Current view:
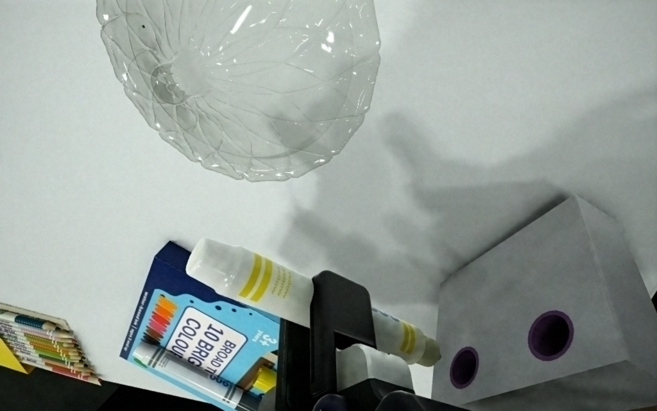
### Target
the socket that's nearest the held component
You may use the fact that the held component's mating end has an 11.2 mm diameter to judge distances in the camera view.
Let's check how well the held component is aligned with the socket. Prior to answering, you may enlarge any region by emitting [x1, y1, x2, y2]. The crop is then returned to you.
[320, 221, 510, 411]
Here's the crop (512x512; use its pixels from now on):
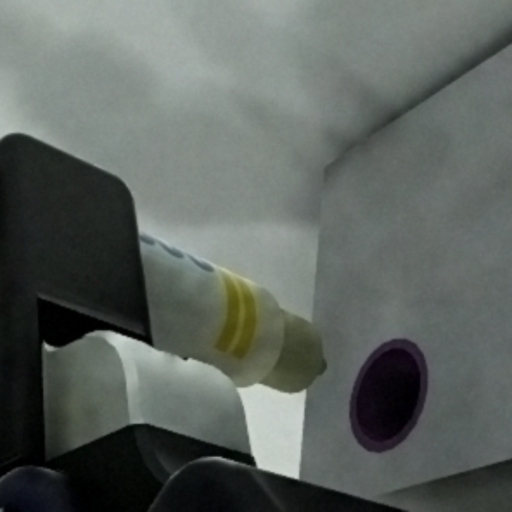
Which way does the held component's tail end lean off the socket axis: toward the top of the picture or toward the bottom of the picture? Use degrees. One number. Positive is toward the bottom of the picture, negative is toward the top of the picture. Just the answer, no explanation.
4
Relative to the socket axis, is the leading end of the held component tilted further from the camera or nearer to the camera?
further
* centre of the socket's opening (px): x=387, y=393
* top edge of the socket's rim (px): x=405, y=349
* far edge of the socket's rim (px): x=361, y=380
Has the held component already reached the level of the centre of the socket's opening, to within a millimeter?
no
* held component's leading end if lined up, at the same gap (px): x=323, y=358
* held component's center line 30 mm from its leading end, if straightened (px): x=161, y=278
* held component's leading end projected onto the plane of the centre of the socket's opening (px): x=386, y=402
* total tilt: 22°
